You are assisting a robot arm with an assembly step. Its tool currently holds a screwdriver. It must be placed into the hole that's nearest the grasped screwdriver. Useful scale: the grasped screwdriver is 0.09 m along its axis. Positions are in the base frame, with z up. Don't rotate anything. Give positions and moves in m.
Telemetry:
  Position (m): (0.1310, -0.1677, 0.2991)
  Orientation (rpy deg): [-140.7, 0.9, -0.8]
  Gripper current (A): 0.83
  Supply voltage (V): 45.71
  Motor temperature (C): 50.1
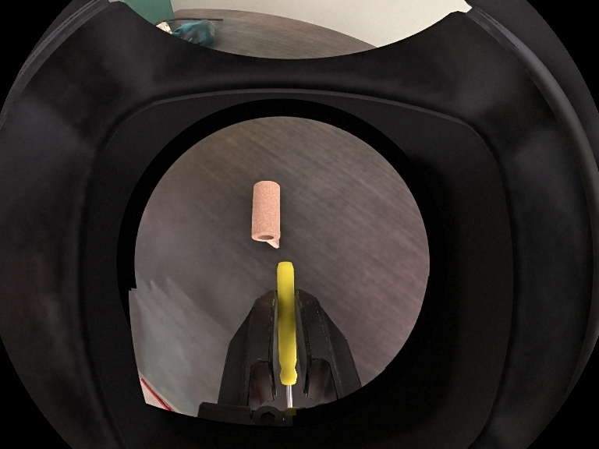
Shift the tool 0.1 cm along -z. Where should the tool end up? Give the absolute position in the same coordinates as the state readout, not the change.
(0.1310, -0.1677, 0.2981)
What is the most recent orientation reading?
[-140.7, 0.9, -0.8]
